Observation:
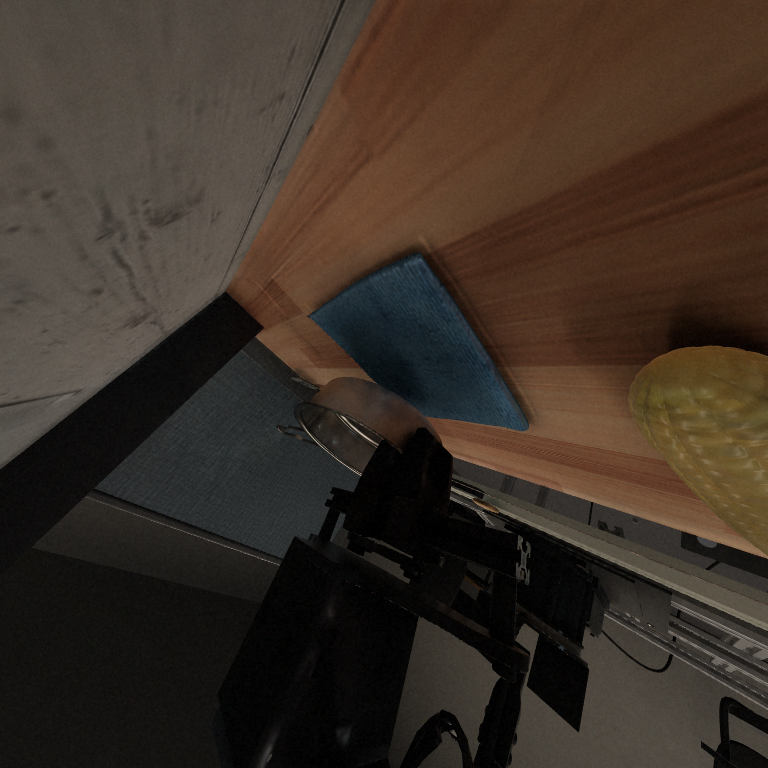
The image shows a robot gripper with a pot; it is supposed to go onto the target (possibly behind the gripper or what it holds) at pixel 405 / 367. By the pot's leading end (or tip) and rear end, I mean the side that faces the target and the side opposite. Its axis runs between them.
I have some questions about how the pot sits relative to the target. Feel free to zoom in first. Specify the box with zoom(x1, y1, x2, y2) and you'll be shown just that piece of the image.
zoom(270, 170, 660, 560)
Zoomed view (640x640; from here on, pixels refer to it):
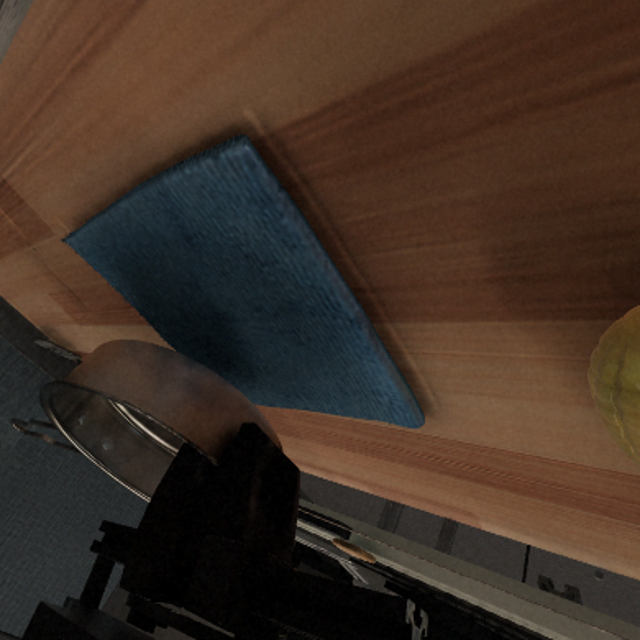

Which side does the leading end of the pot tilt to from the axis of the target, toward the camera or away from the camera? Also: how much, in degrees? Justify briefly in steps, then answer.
If it were straight, the pot would be seen about 75° from end-on
It's seen about 66° from end-on
Its rear end leans 75 - 66 = 9° toward the camera, so its leading end points away from the camera
Answer: 9° away

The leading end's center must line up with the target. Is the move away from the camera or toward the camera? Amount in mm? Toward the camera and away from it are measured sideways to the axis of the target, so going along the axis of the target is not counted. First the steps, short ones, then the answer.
Leading end at (184, 412), target at (222, 323)
Gap along the axis ≈ 28.5 mm
Pushed straight on, it lands at (217, 360)
Its miss has a component of 33.3 px away from the camera
Scale that way ≈ 1.08 px/mm
Offset = 33.3 / 1.08 = 30.8 mm
Answer: 30.8 mm toward

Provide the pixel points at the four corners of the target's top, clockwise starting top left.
(61, 239), (230, 118), (428, 430), (219, 401)

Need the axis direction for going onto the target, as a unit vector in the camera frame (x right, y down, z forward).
[0.52, -0.76, 0.39]

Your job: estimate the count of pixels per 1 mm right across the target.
2.7

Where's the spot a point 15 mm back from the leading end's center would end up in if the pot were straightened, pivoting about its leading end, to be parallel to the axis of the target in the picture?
(164, 443)
